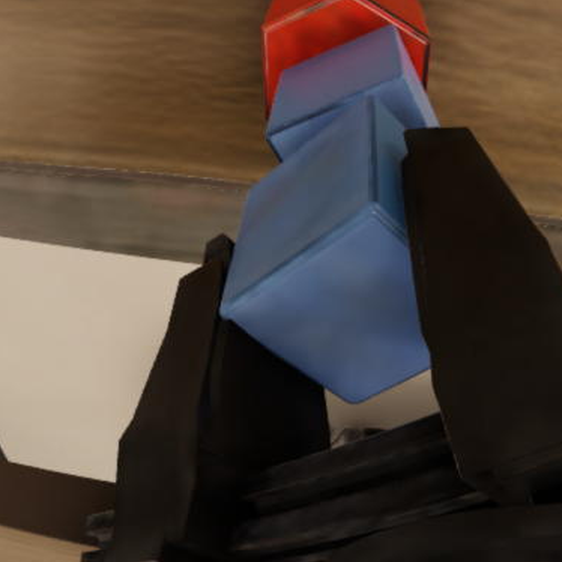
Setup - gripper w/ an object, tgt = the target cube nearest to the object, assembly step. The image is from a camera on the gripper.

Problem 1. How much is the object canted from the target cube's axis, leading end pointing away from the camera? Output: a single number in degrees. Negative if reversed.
-0.6

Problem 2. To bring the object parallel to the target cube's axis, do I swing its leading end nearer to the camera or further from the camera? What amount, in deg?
Further, 0.6°

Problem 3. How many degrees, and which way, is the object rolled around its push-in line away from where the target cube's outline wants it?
16.9° counterclockwise.

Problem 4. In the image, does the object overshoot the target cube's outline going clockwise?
No.

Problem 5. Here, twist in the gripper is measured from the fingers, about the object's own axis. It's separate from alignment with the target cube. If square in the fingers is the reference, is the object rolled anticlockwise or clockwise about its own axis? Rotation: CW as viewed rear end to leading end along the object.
Anticlockwise

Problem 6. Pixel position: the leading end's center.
(362, 199)

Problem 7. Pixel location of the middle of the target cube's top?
(364, 170)

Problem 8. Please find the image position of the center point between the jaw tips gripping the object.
(352, 234)

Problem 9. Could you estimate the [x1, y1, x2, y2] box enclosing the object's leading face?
[243, 91, 479, 285]

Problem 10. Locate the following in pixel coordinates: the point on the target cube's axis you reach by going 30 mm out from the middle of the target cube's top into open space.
(366, 279)

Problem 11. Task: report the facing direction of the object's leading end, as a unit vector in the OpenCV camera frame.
[0.04, -0.65, 0.76]

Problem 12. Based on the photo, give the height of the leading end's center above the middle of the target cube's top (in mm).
9.4 mm

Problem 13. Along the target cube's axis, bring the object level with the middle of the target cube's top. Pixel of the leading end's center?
(362, 170)
